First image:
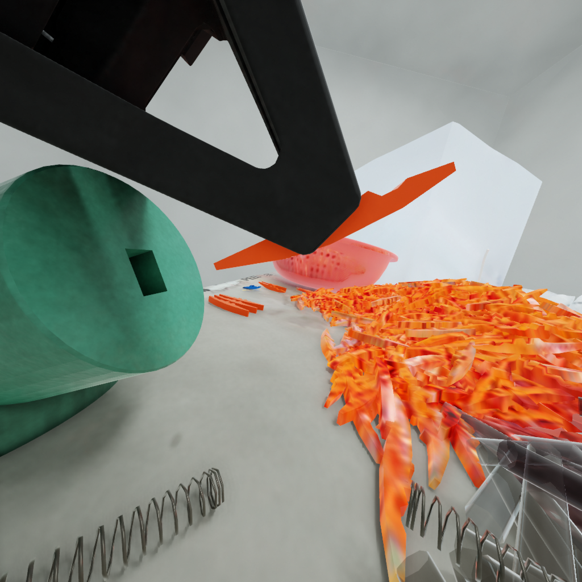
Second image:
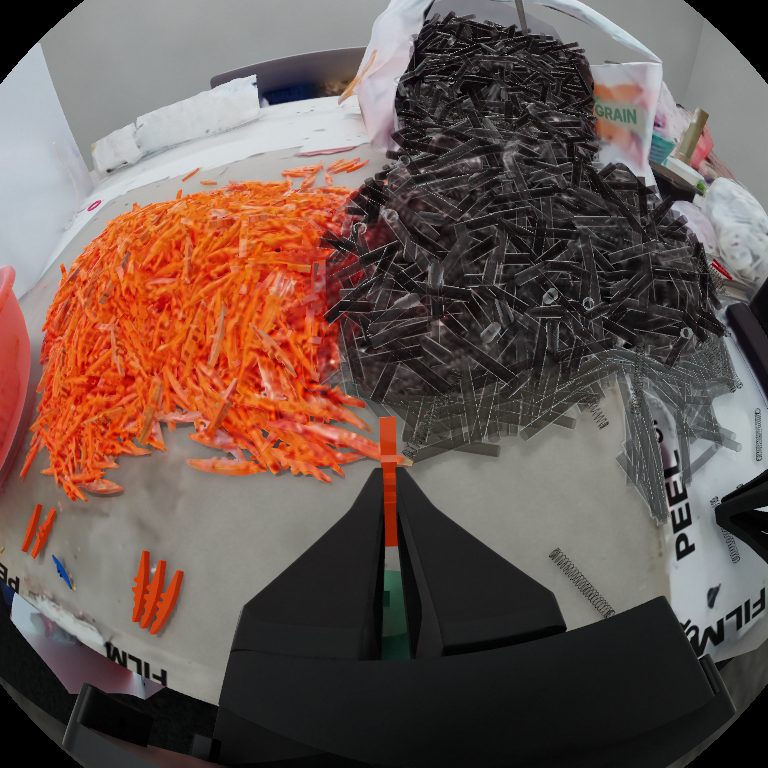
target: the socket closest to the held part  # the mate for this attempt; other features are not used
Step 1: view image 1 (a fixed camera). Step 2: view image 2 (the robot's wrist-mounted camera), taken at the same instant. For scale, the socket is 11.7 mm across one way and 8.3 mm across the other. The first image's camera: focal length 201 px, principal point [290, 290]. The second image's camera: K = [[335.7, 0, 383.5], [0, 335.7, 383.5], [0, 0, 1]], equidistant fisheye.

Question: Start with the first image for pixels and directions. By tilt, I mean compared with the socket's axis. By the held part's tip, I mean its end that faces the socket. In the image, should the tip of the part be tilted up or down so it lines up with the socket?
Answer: up
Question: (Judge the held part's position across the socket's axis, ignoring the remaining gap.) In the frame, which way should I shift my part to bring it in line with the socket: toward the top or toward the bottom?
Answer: top
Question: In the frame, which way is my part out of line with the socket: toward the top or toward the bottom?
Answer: bottom
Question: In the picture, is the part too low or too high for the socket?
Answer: It's too low in the picture.
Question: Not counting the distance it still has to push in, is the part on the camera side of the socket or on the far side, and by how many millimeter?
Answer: On the camera side, 6 mm.
